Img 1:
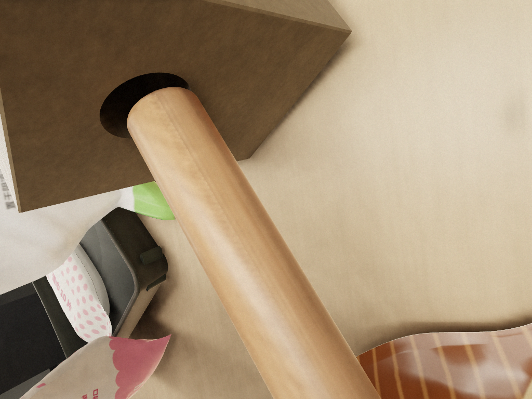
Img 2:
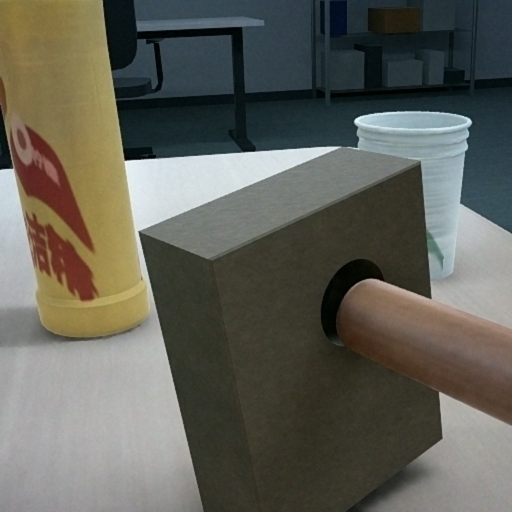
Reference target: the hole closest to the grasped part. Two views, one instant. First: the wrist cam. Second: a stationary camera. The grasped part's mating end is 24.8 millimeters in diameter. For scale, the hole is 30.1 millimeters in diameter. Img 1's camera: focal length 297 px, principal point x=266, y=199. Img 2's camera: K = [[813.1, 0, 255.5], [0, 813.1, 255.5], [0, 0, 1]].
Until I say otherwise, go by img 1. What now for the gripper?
Shift the grasped part 3 mm left. Then push it straight in.
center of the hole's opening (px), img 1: x=149, y=108
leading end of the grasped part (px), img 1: x=162, y=111
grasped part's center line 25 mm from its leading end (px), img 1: x=198, y=173
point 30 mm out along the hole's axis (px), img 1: x=192, y=184
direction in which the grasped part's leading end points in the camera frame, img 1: [-0.51, -0.84, 0.18]
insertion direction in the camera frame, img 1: [-0.51, -0.83, 0.20]
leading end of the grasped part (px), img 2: x=360, y=312
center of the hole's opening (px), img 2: x=354, y=302
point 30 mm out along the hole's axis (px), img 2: x=424, y=329
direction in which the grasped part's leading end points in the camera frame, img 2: [-0.61, -0.24, 0.75]
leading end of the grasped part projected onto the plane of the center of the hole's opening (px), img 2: x=356, y=311
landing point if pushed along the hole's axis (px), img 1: x=159, y=106
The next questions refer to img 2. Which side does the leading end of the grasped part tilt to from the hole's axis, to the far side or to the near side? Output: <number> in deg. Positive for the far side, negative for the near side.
0
